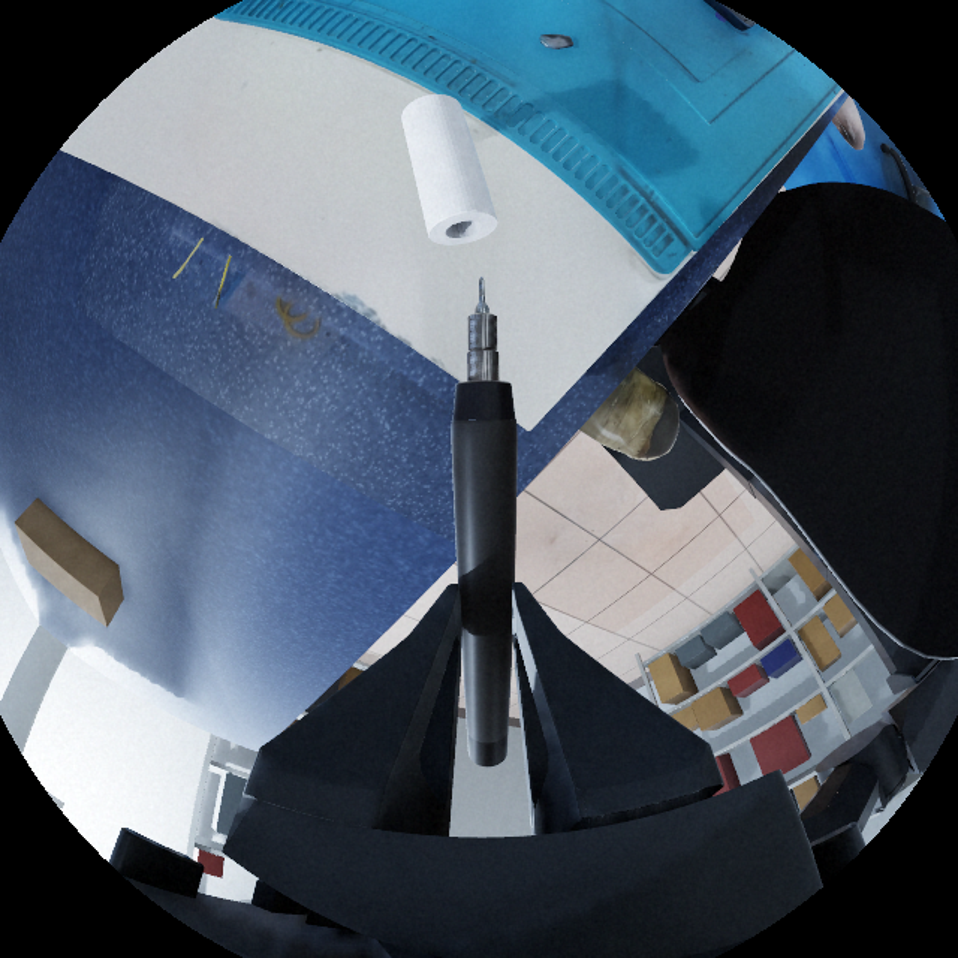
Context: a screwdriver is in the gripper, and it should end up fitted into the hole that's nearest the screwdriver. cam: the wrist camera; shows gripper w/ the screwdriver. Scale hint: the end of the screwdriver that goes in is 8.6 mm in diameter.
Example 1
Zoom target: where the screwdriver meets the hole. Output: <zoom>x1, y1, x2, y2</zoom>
<zoom>350, 200, 530, 380</zoom>
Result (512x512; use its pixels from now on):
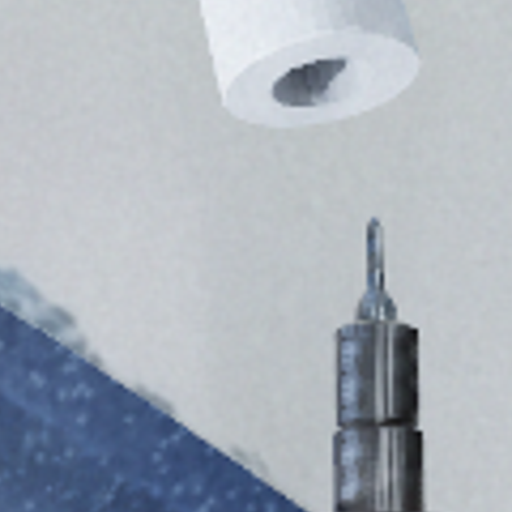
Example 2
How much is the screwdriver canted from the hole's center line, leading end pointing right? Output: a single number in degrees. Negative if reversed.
11
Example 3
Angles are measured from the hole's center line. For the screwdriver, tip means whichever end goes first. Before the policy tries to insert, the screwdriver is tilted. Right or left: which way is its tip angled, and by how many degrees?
Right, 11 degrees
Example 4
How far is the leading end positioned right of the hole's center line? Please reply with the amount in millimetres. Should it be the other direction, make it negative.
2
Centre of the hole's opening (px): (322, 83)
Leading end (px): (373, 216)
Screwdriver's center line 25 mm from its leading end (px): (378, 464)
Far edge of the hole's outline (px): (328, 104)
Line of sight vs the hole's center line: 63°
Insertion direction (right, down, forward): [-0.22, -0.96, -0.19]
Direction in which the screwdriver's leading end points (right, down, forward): [-0.02, -0.98, -0.21]
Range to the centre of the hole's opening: 11.2 cm
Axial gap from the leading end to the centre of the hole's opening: 16 mm
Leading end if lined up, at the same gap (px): (356, 219)
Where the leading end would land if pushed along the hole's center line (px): (339, 80)
